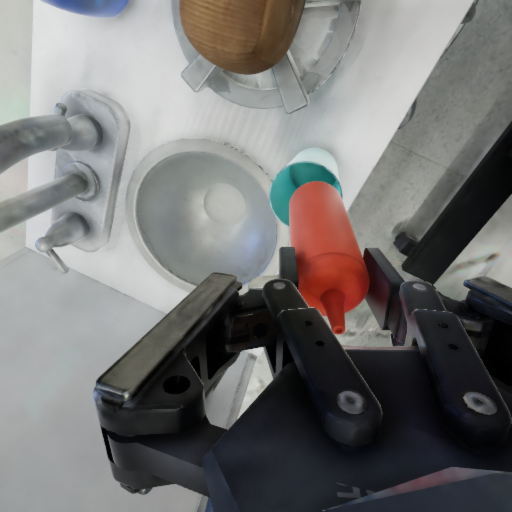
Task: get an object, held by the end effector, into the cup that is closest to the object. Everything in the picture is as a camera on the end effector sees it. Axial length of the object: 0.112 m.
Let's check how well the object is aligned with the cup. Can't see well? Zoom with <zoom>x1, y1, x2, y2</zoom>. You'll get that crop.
<zoom>140, 70, 410, 340</zoom>
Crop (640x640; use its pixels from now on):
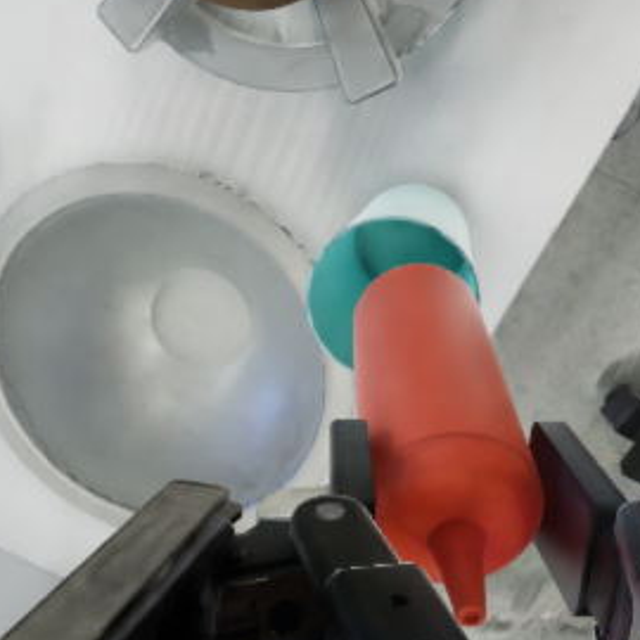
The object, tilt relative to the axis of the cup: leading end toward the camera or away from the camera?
toward
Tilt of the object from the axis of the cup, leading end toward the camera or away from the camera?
toward
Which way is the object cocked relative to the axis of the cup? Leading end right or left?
left
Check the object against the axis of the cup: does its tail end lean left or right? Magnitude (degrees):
right, 10°
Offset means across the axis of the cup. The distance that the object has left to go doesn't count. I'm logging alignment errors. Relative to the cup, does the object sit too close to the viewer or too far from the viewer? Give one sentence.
It sits too far from the viewer.
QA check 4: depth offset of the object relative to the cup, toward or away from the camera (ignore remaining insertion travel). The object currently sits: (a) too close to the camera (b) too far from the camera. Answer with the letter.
b
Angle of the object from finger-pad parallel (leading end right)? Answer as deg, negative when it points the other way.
1
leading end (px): (415, 320)
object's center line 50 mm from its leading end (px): (433, 416)
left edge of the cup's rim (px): (310, 282)
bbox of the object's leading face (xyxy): [353, 261, 477, 374]
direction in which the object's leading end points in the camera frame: [0.06, -0.55, 0.83]
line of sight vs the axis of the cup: 20°
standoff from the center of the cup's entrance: 5.1 mm
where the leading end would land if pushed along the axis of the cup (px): (416, 314)
